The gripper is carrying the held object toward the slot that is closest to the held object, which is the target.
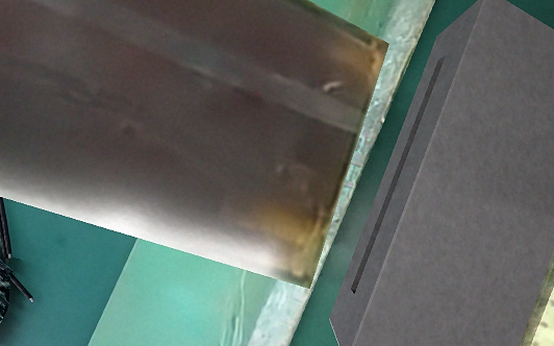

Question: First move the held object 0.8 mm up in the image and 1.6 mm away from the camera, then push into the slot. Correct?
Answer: Not yet. Twist the held object 10° clockwise, as seen from its rear end. Then make that move, and guide it straight in.
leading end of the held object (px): [352, 156]
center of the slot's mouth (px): [397, 173]
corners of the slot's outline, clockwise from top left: [438, 60], [446, 54], [354, 294], [350, 288]
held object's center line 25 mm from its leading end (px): [261, 118]
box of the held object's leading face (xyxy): [307, 44, 390, 289]
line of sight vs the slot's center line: 68°
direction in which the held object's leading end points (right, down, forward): [0.91, 0.35, 0.22]
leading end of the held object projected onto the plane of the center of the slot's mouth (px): [398, 176]
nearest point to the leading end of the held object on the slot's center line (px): [352, 153]
